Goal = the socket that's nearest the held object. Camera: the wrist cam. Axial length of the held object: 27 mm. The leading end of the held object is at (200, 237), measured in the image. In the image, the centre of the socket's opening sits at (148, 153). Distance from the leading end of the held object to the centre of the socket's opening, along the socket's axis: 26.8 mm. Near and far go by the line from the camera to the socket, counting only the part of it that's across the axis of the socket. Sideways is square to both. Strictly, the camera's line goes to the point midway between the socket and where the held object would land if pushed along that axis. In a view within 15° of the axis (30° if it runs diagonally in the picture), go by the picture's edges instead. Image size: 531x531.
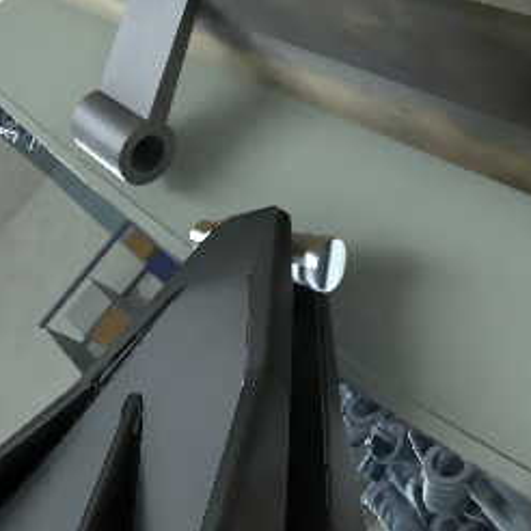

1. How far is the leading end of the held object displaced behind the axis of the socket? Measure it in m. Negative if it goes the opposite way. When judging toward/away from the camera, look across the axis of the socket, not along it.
-0.004
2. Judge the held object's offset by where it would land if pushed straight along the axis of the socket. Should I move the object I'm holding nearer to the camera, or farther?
I should move it farther.
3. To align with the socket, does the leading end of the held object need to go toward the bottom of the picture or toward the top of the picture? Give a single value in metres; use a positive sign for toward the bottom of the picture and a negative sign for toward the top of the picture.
-0.007
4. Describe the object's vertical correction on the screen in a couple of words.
Move it up
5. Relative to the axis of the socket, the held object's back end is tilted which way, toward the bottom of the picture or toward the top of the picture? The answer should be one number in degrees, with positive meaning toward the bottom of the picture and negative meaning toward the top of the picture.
-18
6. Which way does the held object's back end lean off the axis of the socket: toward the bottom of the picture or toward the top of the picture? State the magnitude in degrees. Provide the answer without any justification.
up, 18°
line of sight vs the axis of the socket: 45°
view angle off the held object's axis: 49°
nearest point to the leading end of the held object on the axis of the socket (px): (234, 211)
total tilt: 19°
